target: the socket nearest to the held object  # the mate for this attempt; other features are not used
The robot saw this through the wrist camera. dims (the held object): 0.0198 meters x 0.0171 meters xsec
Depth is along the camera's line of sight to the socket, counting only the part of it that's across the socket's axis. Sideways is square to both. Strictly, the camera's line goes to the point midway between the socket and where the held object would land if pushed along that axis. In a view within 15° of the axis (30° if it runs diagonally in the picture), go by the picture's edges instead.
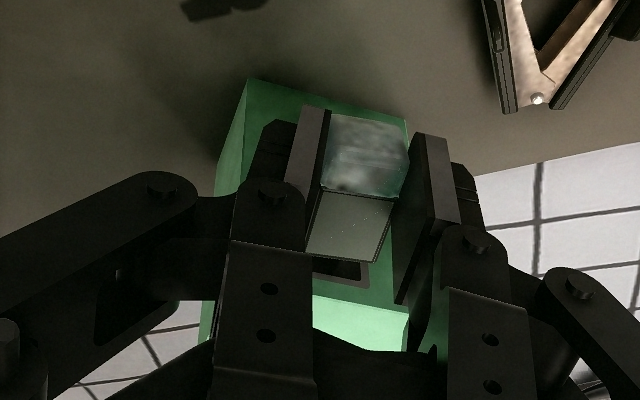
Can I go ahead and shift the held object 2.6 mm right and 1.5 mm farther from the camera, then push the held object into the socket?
No. That move goes the wrong way. Tilt the held object's tail end 8.5° right and 3.7° closer to the camera, pivoting on its leading end. Move the held object 2.6 mm left and 1.5 mm farther from the camera. Then slide it straight in.
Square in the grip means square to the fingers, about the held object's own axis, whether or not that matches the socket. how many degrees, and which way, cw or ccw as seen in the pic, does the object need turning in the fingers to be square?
8.7° cw
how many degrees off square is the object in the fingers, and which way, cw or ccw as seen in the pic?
8.7° ccw
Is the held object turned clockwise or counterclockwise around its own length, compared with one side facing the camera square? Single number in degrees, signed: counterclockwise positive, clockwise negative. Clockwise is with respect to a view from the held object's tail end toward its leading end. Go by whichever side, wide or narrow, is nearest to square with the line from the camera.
16.1
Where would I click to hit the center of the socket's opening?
[320, 244]
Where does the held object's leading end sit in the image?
[334, 238]
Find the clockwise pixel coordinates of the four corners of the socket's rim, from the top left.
[280, 207], [357, 225], [361, 281], [279, 264]
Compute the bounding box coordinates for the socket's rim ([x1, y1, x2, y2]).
[279, 207, 361, 281]
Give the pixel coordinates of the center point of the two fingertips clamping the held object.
[362, 170]
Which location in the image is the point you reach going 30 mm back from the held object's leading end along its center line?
[366, 142]
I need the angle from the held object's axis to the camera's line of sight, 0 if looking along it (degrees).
49.9°
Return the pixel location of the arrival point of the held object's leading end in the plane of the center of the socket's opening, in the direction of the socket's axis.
[326, 252]
